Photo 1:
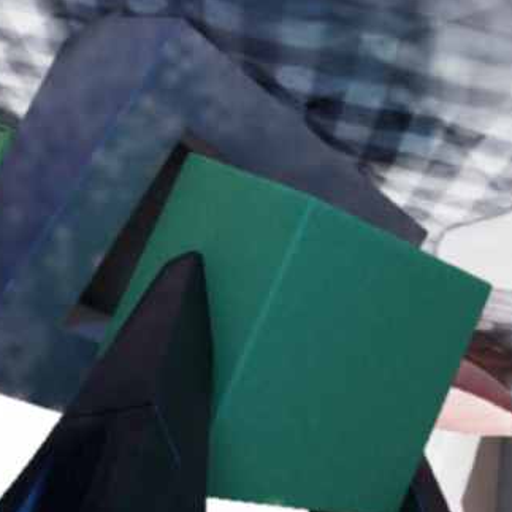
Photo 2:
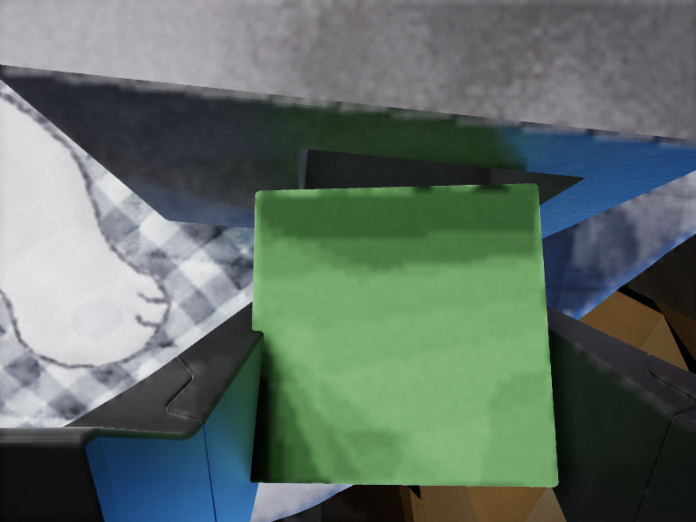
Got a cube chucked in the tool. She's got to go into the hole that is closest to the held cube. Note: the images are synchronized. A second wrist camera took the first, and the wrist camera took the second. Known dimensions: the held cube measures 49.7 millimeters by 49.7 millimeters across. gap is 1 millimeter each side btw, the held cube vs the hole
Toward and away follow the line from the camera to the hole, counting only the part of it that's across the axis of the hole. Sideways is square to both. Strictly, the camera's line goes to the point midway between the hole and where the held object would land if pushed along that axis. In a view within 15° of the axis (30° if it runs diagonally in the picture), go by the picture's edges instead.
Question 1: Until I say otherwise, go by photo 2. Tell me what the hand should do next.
Swing the cube's tail end 5° to the left, pivoting on its leading end. Twist it 8° clockwise, as seen from its tail end. Shift the cube 5 mm to the right. Then push it straight in.

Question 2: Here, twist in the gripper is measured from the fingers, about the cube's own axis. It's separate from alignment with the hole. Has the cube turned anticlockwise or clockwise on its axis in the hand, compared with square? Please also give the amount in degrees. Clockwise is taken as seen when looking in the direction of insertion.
anticlockwise, 6°
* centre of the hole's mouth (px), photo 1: [207, 270]
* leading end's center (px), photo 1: [230, 283]
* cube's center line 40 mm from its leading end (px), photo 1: [326, 353]
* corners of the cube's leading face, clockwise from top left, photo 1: [188, 150], [342, 223], [266, 397], [94, 355]
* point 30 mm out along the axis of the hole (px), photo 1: [278, 320]
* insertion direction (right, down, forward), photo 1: [-0.55, -0.20, 0.81]
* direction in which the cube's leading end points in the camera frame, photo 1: [-0.49, -0.16, 0.86]
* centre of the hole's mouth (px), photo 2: [414, 202]
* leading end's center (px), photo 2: [392, 220]
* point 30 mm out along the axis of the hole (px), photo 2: [406, 337]
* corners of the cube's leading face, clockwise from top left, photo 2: [254, 189], [539, 181], [484, 240], [300, 244]
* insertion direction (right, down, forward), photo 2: [0.08, -0.98, 0.16]
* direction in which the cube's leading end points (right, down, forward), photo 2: [-0.01, -0.99, 0.16]
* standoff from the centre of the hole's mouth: 4 mm
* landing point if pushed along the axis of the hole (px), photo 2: [393, 201]
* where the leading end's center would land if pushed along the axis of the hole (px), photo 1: [220, 277]
